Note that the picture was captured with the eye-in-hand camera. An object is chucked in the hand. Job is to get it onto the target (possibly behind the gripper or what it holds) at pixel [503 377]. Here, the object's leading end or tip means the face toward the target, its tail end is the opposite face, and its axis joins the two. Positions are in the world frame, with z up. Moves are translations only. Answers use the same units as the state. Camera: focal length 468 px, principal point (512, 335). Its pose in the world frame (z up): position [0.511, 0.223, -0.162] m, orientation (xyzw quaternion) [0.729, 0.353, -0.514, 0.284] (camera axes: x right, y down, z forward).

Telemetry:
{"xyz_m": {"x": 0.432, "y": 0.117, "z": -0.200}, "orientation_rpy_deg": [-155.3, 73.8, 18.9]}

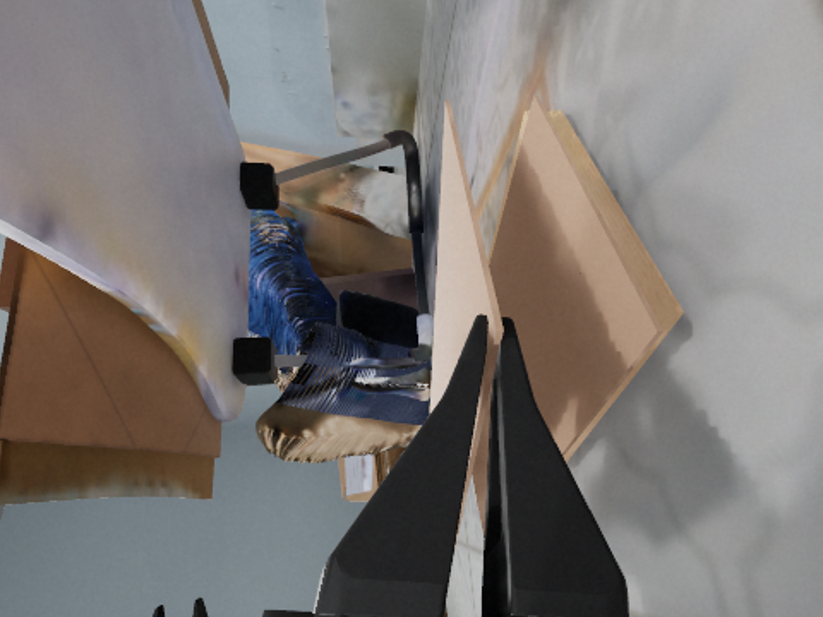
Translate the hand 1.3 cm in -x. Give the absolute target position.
{"x": 0.419, "y": 0.117, "z": -0.200}
